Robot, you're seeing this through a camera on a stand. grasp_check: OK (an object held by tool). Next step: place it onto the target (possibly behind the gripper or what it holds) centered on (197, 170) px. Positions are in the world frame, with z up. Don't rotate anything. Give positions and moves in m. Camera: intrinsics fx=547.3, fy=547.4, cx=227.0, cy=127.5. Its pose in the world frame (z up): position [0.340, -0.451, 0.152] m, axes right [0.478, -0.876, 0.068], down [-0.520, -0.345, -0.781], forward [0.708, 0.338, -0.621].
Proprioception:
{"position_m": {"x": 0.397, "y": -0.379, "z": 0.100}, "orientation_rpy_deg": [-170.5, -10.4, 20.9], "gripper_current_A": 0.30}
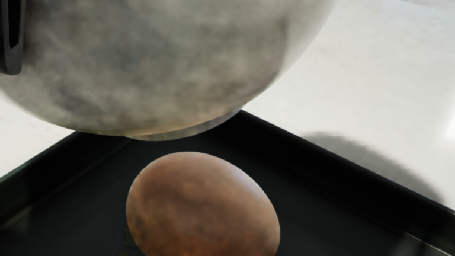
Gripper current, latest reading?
0.30 A
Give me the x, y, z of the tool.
{"x": 0.397, "y": -0.379, "z": 0.100}
